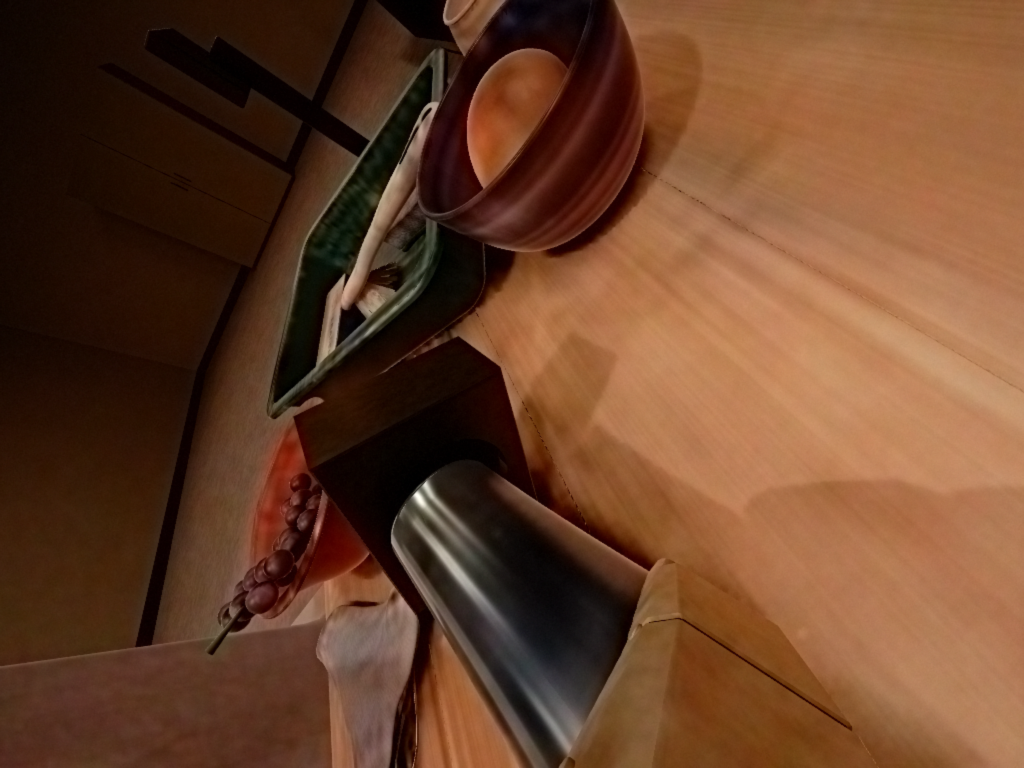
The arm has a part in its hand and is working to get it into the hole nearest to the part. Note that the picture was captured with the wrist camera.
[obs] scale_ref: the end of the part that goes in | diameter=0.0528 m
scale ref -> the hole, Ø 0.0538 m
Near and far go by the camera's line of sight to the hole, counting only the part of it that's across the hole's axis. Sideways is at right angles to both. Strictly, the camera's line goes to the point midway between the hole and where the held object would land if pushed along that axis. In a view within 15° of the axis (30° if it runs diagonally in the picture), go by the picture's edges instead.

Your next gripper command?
Swing the part's back end 9 deg left and 13 deg closer to the camera, pivoting on its leading end. Shift the part 8 mm right and 6 mm farther from the camera. Then push it straight in.
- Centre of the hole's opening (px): [455, 492]
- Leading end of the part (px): [440, 505]
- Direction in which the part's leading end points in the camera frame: [-0.69, -0.47, 0.55]
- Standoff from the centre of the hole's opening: 7 mm
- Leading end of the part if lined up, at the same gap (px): [462, 502]
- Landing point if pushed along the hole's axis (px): [433, 495]
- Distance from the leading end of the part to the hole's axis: 10 mm
